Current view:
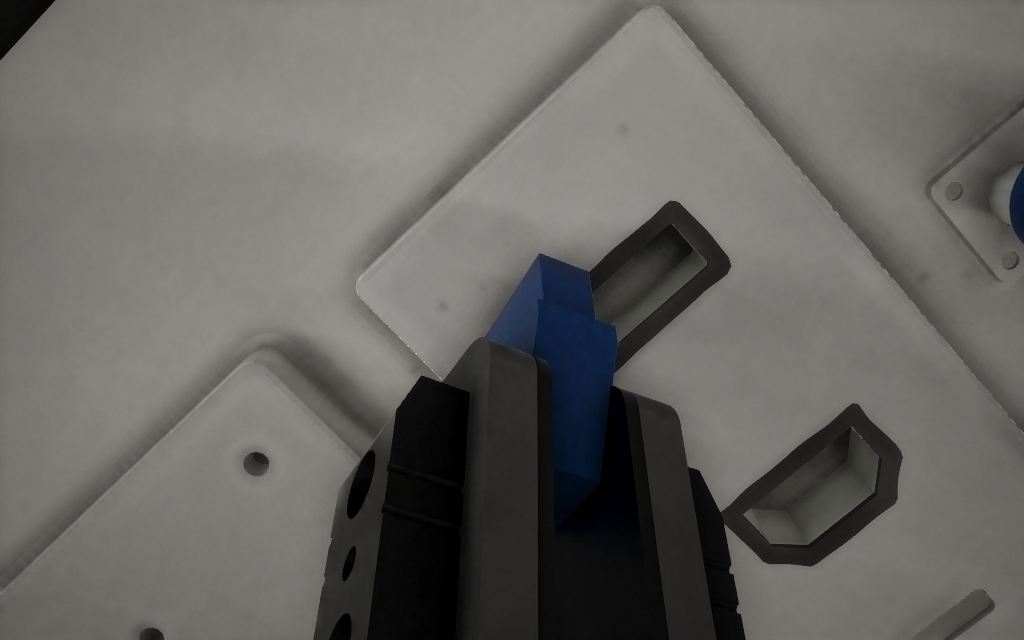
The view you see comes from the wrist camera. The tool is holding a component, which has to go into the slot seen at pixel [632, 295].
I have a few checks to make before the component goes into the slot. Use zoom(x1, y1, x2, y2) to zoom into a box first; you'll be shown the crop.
zoom(250, 20, 790, 560)
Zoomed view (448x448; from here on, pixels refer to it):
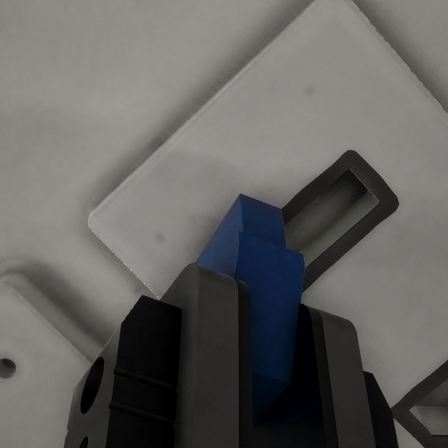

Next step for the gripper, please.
Tilt the component's rear end 29 deg toward the top of the picture, pivoting on its leading end. Twist it 21 deg clockwise, as seen from its rear end. Move the component 13.2 mm right and 1.1 mm toward the top of the picture. Then guide it straight in.
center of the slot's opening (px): (317, 228)
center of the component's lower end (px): (230, 246)
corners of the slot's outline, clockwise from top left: (252, 253), (350, 166), (382, 203), (285, 288)
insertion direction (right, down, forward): [0.00, -0.24, 0.97]
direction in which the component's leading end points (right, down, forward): [-0.02, -0.68, 0.73]

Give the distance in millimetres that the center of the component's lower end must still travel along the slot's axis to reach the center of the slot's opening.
Can't tell exactly from nearly end-on: roughly 0 to 11 mm. A side view would help.
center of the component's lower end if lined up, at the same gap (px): (322, 238)
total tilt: 29 deg
